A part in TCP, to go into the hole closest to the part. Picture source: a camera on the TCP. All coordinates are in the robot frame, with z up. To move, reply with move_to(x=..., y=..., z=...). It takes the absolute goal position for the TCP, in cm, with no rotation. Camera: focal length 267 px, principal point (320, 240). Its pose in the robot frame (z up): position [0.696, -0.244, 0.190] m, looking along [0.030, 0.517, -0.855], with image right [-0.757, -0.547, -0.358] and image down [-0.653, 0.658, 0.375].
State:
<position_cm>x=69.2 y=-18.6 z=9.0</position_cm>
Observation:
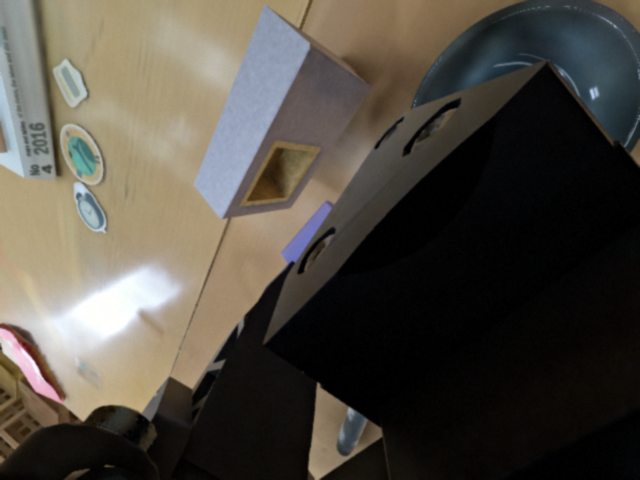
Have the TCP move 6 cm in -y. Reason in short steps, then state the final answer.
Now at x=69.2 y=-18.6 z=9.0
Move by x=0.0 y=-6.0 z=0.0
x: 69.2 + 0.0 = 69.2
y: -18.6 - 6.0 = -24.6
z: 9.0 + 0.0 = 9.0
Answer: move_to(x=69.2, y=-24.6, z=9.0)
